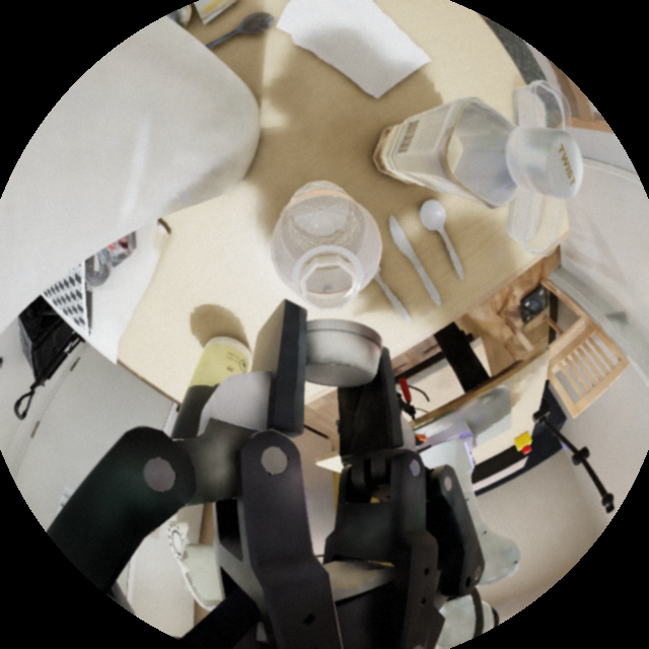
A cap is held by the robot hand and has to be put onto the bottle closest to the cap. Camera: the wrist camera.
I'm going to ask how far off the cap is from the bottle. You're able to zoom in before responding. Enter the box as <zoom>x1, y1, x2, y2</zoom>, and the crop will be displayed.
<zoom>260, 220, 450, 410</zoom>
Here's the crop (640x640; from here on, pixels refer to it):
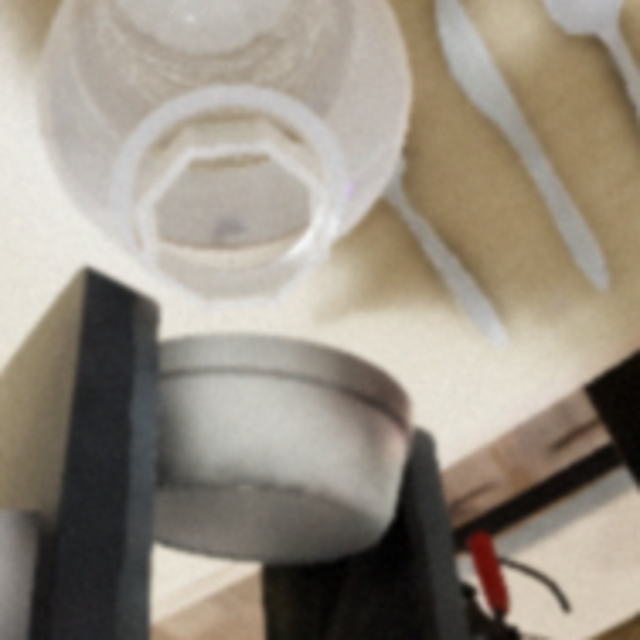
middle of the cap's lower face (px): [254, 412]
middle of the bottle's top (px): [235, 231]
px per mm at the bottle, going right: 8.3
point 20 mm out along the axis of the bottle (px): [247, 327]
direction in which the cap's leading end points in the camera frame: [0.11, -0.86, 0.49]
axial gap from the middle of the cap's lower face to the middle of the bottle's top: 28.6 mm
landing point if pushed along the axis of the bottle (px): [236, 258]
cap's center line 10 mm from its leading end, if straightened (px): [262, 490]
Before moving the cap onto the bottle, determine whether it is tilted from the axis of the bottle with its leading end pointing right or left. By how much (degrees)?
right, 11 degrees
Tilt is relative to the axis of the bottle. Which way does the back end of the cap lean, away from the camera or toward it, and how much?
Away from the camera, 22 degrees.
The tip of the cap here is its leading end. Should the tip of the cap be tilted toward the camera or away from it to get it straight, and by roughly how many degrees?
Away from the camera, 22°
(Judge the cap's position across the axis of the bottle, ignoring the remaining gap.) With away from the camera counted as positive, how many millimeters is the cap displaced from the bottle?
3.7 mm
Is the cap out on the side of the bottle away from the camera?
Yes
